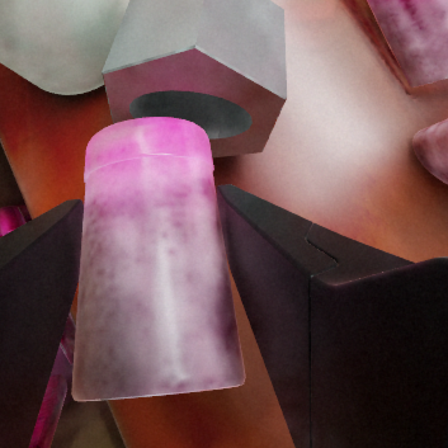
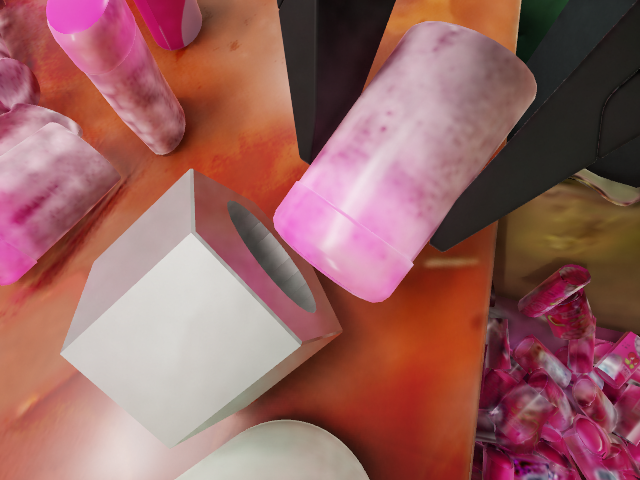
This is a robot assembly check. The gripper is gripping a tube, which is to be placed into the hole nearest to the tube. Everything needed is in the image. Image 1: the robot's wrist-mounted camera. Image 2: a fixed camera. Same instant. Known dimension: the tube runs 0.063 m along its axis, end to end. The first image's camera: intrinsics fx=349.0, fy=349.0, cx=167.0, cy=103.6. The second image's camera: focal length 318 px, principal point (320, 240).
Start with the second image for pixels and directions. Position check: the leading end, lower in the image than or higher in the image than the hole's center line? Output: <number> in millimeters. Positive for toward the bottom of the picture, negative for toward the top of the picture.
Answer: 11
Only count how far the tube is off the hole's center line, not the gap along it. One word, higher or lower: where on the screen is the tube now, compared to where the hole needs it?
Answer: lower
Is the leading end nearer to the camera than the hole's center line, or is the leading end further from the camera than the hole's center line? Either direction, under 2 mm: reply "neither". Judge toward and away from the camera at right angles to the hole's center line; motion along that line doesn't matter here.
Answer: Nearer
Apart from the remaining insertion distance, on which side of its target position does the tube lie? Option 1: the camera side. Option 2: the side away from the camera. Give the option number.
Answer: 1
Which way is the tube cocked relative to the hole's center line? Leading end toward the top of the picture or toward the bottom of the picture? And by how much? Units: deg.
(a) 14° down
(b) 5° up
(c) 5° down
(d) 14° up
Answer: a
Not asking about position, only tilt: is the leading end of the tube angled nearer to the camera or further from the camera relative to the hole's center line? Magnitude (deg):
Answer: Nearer, 4°
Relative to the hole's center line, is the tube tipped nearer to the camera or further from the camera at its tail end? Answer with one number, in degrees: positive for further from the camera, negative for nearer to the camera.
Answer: 4
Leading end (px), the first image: (147, 133)
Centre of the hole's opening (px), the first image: (188, 116)
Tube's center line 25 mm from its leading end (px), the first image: (150, 211)
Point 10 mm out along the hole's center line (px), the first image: (184, 142)
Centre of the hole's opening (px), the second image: (272, 253)
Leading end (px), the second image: (319, 266)
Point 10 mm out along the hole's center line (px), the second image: (298, 230)
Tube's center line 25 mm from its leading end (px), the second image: (376, 188)
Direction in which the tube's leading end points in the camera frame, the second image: [-0.59, 0.81, 0.07]
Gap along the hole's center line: 9 mm
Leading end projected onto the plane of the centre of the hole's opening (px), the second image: (293, 287)
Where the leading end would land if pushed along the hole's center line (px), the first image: (153, 110)
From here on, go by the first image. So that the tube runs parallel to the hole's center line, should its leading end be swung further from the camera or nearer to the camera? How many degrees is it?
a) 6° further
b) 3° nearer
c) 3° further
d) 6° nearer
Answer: b
